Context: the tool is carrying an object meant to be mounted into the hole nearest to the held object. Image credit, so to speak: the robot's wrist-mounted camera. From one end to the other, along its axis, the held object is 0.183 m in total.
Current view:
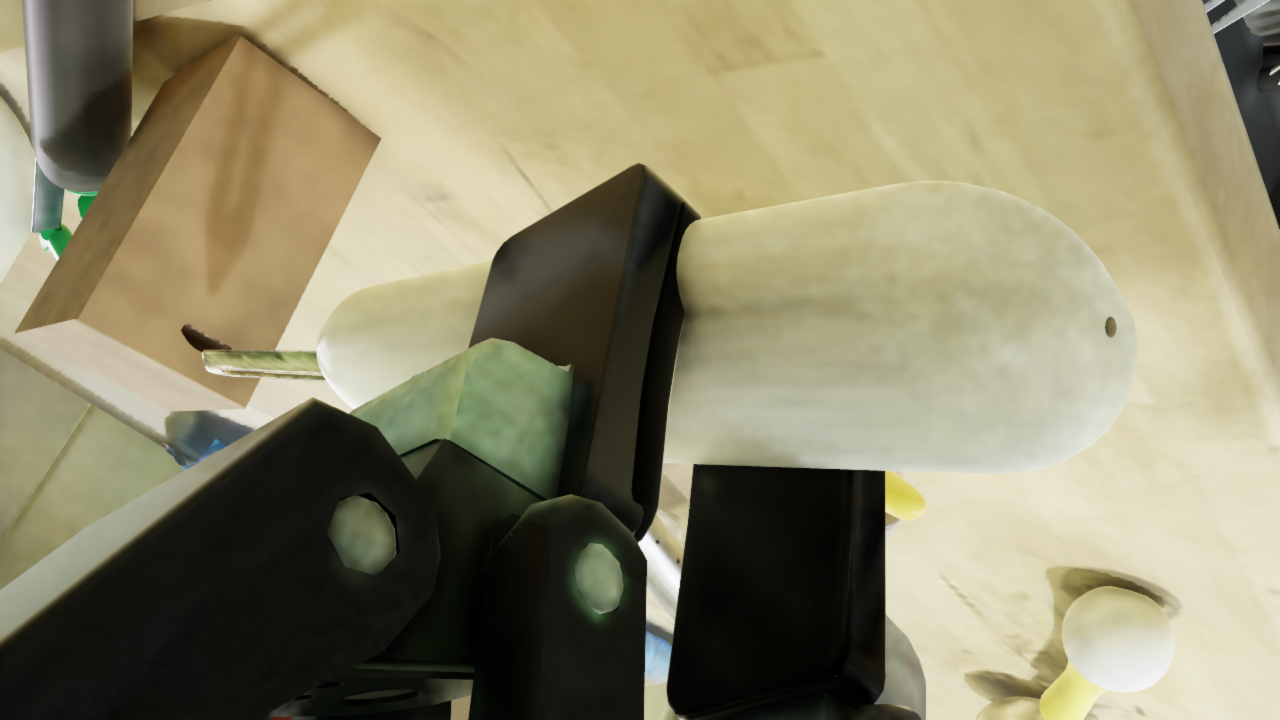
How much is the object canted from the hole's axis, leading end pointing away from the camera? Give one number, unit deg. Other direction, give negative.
0.4
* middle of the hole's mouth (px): (204, 343)
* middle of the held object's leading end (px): (209, 370)
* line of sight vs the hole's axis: 21.0°
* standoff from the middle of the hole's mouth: 8.4 mm
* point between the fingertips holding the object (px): (696, 309)

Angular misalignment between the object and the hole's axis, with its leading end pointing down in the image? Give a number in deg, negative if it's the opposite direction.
-0.7

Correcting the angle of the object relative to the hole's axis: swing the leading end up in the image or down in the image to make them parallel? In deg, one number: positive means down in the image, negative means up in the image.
0.7
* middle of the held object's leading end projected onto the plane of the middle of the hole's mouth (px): (193, 371)

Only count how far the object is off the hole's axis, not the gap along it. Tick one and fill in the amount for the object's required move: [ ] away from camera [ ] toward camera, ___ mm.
Away from camera, 3.0 mm
